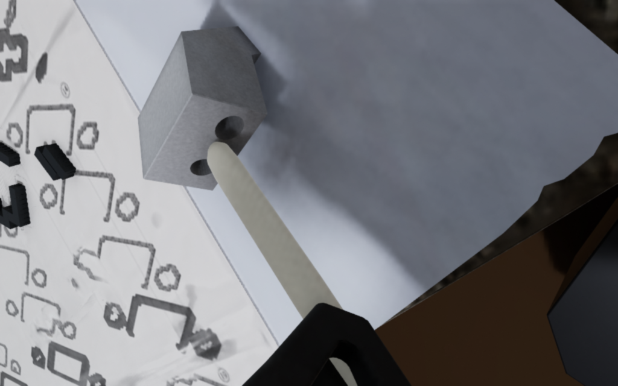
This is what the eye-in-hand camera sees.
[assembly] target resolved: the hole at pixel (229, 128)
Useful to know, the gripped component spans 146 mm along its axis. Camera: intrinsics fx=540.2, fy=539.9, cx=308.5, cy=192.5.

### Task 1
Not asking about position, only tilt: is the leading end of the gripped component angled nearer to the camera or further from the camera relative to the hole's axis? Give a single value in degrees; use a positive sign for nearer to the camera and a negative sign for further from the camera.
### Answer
-12
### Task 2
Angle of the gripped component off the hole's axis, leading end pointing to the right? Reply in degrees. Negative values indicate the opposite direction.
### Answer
-15
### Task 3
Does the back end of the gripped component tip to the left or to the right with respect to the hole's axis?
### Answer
right
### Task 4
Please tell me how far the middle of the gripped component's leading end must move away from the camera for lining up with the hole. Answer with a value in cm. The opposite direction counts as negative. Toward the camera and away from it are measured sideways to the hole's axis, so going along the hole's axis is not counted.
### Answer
-0.78
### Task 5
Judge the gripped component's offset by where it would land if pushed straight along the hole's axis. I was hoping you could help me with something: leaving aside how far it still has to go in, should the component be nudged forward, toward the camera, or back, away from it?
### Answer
forward
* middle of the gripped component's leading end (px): (214, 149)
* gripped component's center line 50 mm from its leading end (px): (271, 235)
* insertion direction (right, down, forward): [-0.24, -0.80, 0.56]
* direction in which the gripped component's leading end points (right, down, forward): [-0.47, -0.59, 0.65]
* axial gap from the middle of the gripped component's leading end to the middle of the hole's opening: 0.21 cm
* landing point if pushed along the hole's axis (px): (213, 145)
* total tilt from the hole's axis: 19°
